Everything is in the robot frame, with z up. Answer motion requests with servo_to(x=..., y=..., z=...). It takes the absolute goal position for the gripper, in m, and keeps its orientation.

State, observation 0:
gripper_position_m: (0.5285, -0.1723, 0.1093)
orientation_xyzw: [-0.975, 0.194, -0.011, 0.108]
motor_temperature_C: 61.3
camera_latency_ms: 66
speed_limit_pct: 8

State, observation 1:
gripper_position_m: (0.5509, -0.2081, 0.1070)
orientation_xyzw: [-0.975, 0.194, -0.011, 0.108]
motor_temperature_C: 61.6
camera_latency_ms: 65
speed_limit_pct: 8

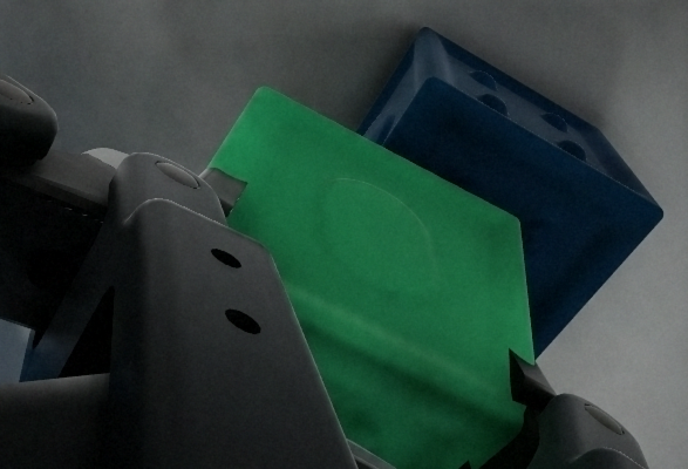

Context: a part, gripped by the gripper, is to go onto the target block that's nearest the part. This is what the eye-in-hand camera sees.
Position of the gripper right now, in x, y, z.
(0.5509, -0.2081, 0.1070)
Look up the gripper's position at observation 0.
(0.5285, -0.1723, 0.1093)
